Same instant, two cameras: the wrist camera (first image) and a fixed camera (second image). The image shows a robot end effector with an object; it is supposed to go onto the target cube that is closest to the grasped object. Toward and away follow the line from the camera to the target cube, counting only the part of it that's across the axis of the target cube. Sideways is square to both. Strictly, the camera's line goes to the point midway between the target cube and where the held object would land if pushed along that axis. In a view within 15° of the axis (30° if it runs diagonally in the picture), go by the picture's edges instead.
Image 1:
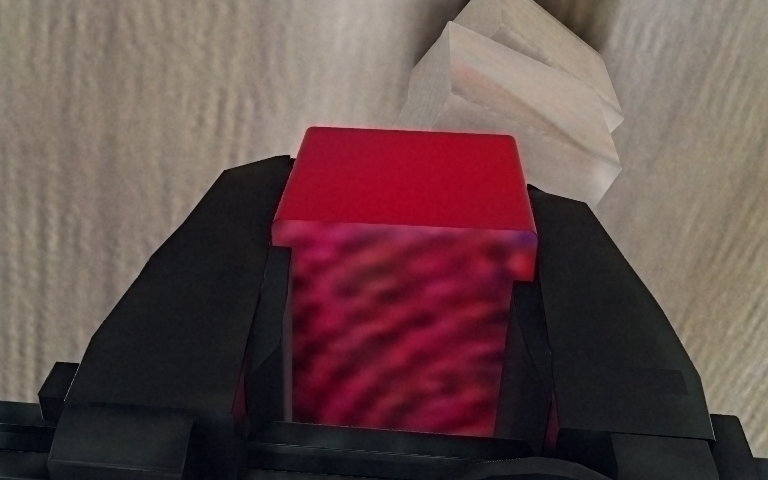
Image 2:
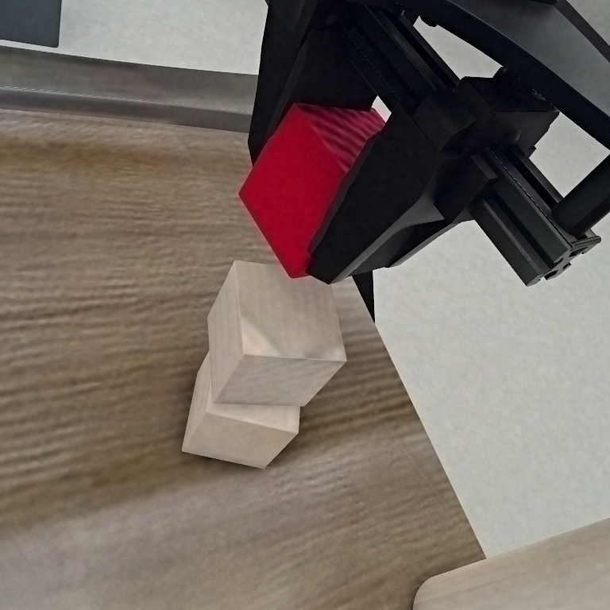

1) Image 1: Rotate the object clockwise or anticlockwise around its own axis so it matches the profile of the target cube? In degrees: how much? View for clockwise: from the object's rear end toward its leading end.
23 degrees clockwise
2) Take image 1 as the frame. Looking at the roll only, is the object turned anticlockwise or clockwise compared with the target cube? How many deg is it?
23 degrees anticlockwise
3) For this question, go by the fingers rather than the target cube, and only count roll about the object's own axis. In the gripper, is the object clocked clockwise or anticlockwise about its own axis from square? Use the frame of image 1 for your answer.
Anticlockwise
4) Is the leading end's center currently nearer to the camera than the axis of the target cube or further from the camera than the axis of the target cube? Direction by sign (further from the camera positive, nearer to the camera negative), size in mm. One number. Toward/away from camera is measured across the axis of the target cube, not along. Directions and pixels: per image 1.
-7
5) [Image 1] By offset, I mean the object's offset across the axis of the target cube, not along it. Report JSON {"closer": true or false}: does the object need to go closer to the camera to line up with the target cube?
{"closer": false}
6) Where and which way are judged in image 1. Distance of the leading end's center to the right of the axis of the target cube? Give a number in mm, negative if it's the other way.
-13
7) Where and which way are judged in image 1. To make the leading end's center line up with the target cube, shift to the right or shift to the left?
Right
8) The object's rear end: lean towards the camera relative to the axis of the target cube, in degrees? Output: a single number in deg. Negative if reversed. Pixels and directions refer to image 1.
6
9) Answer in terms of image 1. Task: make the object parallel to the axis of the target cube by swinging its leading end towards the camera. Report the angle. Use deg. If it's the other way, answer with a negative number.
6
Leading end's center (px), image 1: (406, 225)
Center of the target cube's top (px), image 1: (493, 205)
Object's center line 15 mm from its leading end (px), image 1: (403, 278)
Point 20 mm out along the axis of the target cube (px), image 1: (500, 280)
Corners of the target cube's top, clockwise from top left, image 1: (451, 90), (625, 168), (529, 304), (369, 239)
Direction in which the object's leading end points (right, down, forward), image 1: [0.05, -0.46, 0.89]
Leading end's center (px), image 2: (304, 230)
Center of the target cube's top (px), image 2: (290, 308)
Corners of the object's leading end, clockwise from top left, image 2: (236, 192), (316, 189), (369, 265), (290, 279)
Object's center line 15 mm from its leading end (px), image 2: (333, 189)
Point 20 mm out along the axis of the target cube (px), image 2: (321, 263)
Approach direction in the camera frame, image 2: [-0.39, 0.55, 0.73]
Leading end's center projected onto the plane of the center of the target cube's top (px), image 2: (283, 266)
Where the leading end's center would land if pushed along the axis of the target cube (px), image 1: (409, 171)
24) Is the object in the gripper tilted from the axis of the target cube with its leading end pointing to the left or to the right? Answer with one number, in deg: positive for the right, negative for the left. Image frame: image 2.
-3
